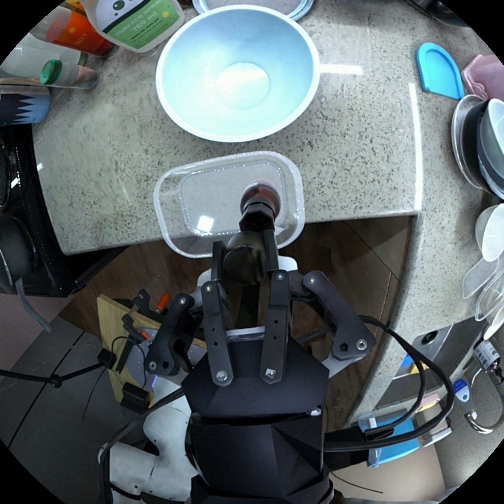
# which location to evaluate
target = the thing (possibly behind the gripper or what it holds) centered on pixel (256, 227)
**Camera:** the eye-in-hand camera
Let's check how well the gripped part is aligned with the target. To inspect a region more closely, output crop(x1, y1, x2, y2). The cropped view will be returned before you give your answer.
crop(200, 190, 320, 310)
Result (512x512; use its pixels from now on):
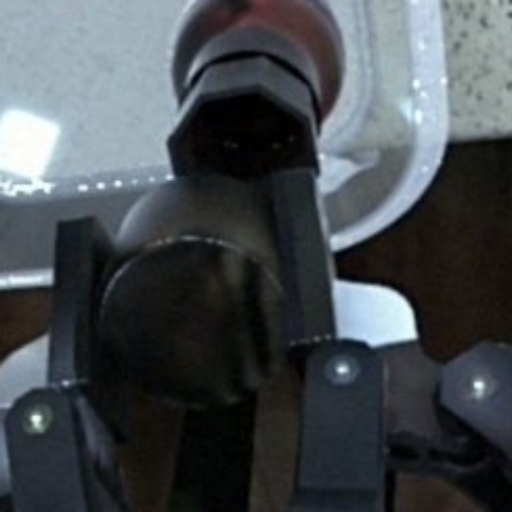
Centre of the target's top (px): [243, 158]
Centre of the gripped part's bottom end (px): [206, 258]
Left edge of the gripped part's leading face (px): [116, 241]
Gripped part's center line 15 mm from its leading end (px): [200, 297]
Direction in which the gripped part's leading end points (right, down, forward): [0.06, -0.46, 0.89]
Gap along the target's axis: 4.5 mm
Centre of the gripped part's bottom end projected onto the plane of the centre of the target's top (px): [208, 247]
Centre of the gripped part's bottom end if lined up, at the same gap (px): [242, 166]
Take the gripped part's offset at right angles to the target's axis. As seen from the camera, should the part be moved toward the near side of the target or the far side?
near
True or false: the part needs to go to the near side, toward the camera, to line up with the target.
True
